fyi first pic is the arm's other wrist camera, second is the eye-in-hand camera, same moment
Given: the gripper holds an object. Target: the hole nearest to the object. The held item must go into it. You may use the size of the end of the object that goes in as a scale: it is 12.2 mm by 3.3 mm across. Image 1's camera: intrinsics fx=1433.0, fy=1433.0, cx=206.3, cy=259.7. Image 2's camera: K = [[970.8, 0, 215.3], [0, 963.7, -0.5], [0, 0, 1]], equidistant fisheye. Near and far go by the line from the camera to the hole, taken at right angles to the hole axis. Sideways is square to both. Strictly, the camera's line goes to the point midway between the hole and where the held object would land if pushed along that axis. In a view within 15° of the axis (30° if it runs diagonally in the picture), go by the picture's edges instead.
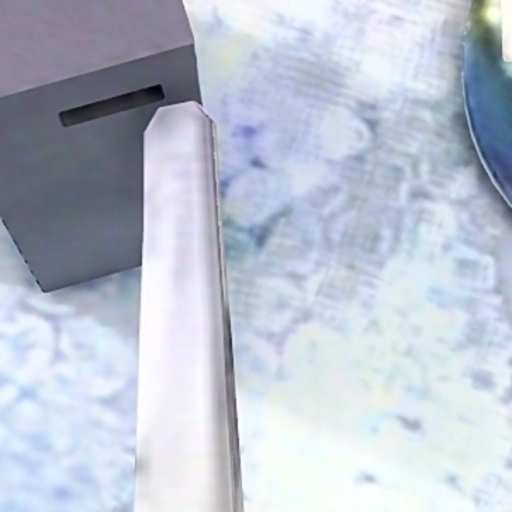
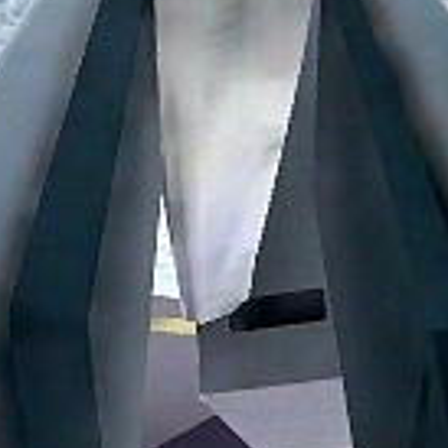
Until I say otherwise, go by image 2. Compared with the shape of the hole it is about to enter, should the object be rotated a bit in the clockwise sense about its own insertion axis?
Yes

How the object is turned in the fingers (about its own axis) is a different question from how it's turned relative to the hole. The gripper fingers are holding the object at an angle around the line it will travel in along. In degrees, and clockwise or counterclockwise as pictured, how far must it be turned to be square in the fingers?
23 degrees, clockwise

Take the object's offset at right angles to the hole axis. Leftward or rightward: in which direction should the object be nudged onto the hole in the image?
Rightward

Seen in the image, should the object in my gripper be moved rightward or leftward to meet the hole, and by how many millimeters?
Rightward, 7.4 mm

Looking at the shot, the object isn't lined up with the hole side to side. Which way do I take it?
Right

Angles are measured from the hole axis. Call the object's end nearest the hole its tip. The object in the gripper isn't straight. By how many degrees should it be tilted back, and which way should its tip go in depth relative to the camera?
7°, tip toward the camera

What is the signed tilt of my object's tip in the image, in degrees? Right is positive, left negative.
-12°

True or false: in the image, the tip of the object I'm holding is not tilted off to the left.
False

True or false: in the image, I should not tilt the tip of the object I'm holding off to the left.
True
